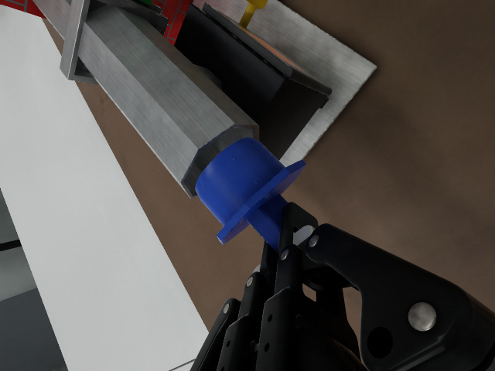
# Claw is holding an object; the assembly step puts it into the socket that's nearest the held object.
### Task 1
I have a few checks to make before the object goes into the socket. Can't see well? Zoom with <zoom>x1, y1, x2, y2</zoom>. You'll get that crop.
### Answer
<zoom>150, 80, 320, 250</zoom>
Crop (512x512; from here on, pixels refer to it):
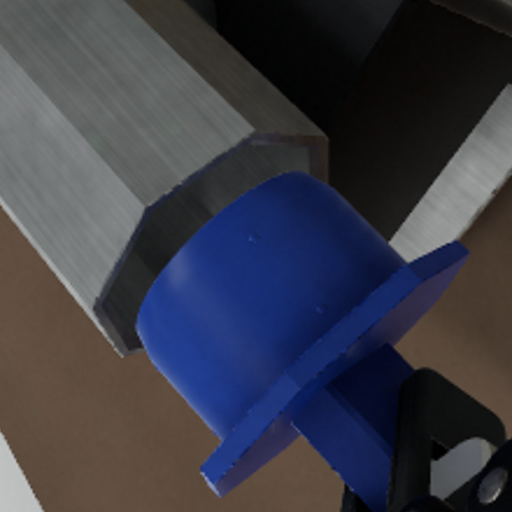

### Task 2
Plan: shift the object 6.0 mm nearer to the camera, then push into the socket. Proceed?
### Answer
No. That move goes the wrong way. Tilt the object's rear end 9 deg nearer to the camera, pivoting on its leading end. Move the object 6.0 mm further from the camera. Then guide it straight in.
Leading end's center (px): (226, 257)
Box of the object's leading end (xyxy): [134, 168, 312, 339]
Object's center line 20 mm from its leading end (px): (295, 330)
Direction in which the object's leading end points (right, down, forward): [-0.68, -0.71, 0.19]
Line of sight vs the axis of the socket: 63 deg
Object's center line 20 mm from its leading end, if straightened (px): (291, 328)
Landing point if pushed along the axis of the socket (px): (212, 241)
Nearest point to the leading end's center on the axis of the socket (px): (237, 266)
